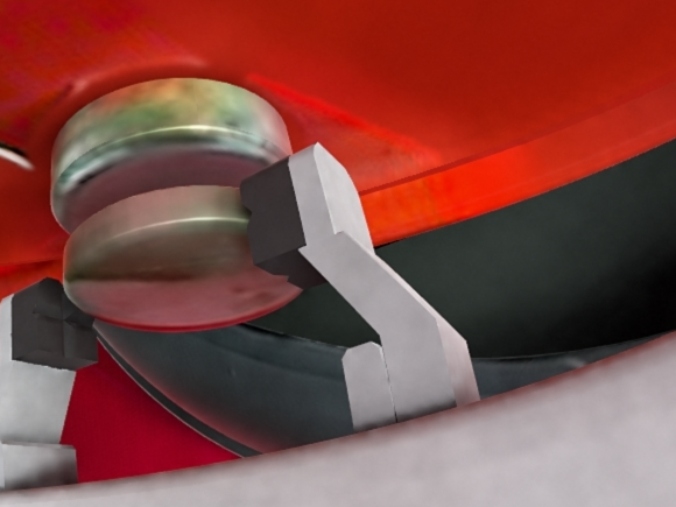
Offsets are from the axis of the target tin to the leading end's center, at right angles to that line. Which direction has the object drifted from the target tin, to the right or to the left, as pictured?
It has drifted to the right.
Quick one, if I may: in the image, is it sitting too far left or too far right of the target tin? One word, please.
right
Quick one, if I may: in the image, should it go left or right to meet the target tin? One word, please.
left
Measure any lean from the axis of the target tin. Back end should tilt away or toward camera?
away
